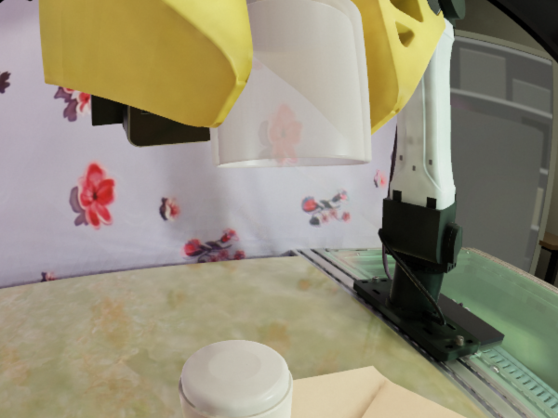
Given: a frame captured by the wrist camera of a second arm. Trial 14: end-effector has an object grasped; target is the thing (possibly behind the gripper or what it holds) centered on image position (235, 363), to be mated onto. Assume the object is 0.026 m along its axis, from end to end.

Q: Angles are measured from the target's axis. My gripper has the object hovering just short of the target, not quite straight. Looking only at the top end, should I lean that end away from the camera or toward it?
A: Toward the camera.

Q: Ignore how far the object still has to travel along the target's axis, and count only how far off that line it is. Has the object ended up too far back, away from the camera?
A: Yes

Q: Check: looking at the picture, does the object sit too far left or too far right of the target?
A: Too far right

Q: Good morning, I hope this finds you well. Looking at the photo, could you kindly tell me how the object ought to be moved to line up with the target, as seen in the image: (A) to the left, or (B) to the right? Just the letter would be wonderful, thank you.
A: A

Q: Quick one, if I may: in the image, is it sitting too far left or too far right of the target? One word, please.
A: right

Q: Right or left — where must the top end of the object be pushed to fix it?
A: It must be pushed to the right.

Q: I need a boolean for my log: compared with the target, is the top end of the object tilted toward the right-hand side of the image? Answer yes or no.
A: no

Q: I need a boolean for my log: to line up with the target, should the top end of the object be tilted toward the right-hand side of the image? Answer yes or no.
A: yes
